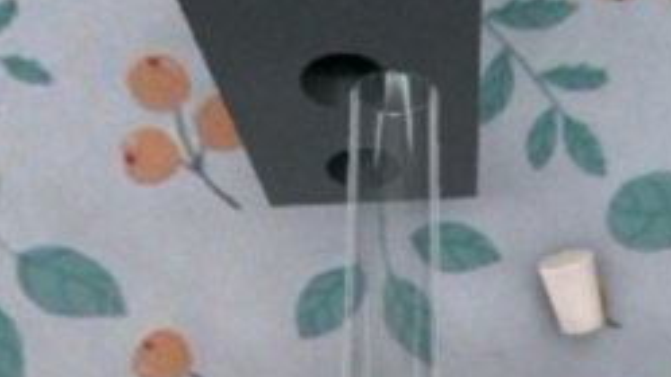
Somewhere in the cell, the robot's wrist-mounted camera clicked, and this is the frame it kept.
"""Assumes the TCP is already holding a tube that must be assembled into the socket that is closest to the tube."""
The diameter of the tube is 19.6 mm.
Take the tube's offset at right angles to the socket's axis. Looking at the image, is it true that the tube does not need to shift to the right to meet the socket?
Yes

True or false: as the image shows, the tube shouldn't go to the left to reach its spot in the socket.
False

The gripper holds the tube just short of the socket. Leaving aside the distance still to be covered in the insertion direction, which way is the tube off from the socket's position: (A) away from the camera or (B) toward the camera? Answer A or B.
B

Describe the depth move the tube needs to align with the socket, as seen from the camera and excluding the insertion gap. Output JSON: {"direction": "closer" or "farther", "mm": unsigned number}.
{"direction": "farther", "mm": 2.1}

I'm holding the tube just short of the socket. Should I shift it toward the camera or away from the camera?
I should shift it away from the camera.

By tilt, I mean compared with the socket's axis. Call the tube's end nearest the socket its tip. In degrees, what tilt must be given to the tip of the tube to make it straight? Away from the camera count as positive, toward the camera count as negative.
+9°

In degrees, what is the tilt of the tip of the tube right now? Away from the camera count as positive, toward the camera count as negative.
-9°
